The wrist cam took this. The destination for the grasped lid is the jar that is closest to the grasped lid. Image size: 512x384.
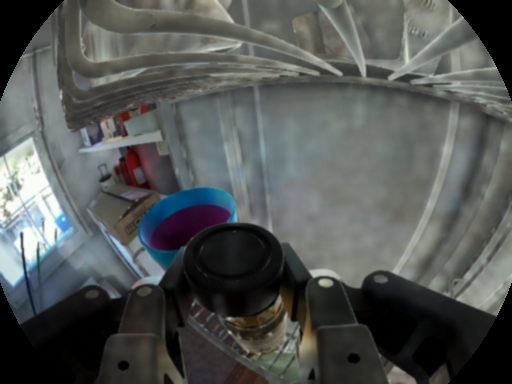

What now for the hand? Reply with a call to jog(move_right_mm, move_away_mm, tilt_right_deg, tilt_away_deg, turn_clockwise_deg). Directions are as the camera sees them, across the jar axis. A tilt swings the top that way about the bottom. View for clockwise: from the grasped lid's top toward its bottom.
jog(3.2, -0.4, -7, -3, 0)
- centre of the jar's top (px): (244, 284)
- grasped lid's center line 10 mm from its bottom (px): (234, 265)
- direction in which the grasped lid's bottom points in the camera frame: [0.01, 0.90, 0.44]
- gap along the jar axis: 7.0 mm
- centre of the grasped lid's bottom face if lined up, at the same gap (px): (242, 277)
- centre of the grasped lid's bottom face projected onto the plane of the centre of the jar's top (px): (238, 285)
